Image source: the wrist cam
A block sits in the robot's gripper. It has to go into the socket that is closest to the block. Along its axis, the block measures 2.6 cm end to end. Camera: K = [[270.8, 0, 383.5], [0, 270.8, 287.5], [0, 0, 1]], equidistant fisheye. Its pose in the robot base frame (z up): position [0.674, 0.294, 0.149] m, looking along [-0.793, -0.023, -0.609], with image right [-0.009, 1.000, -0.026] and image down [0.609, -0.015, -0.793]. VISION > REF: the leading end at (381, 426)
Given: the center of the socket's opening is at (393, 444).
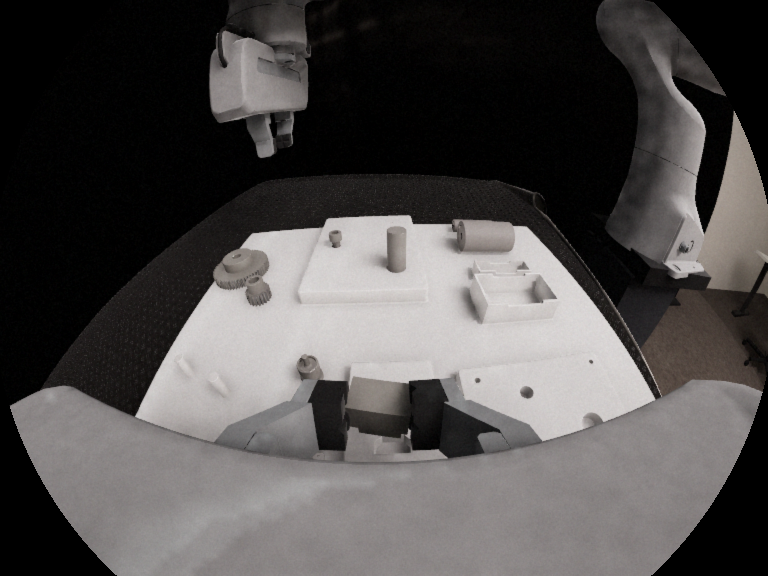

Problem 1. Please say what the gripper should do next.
Shift the block 4.9 mm to the right and 3.0 mm away from the viewer. Then slide it straight in.

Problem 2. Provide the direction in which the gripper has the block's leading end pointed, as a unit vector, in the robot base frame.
[0.00, -0.02, -1.00]

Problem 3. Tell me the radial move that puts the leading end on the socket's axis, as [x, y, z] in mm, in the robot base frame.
[-3.2, 4.8, 0.0]

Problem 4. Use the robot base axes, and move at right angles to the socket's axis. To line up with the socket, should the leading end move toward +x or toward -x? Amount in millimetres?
-x, 3.2 mm

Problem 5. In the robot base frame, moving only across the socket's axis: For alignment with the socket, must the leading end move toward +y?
Yes

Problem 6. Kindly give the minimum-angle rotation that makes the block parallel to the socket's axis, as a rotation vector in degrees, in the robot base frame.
[1, 0, 0]
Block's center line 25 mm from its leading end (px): (380, 397)
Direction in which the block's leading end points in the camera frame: [0.01, 0.79, 0.61]
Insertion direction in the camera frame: [0.03, 0.79, 0.61]
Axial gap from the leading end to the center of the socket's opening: 31.1 mm
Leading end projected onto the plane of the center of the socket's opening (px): (383, 450)
